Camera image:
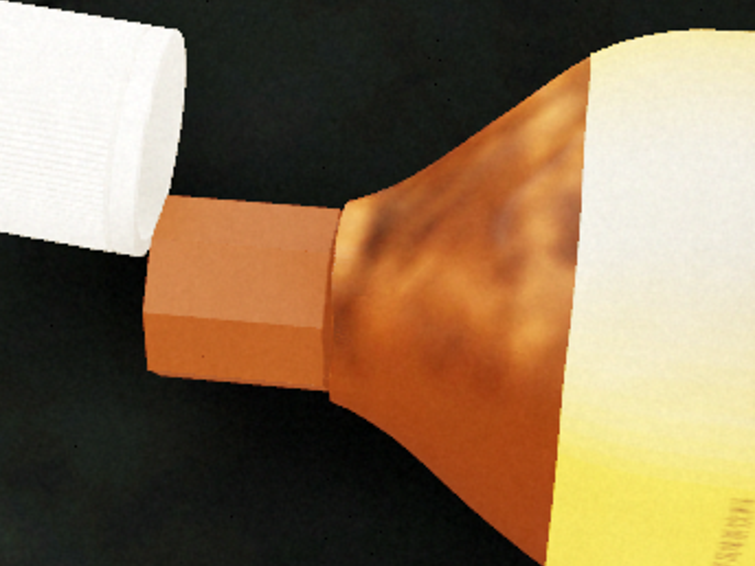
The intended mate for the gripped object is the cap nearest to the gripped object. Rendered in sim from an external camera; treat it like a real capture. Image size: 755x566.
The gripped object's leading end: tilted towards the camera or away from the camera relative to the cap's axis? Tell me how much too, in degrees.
Away, 3 degrees
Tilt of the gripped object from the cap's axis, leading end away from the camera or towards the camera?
Away
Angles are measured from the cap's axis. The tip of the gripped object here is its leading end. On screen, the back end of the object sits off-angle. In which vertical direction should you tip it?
Down
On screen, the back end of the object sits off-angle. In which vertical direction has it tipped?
Up
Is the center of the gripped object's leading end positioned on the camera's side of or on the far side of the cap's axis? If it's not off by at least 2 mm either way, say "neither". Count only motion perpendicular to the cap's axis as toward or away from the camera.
Camera's side
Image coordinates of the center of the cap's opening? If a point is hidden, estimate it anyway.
(160, 144)
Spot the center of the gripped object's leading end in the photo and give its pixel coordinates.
(164, 286)
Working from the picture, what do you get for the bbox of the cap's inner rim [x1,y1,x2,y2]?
[137, 48, 182, 240]
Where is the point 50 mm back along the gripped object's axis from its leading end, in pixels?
(564, 320)
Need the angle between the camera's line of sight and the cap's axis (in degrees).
81 degrees
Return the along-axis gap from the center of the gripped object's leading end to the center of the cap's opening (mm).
4.2 mm
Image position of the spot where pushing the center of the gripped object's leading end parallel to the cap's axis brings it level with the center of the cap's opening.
(131, 280)
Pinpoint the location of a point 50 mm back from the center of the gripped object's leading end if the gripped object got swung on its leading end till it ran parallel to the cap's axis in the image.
(558, 357)
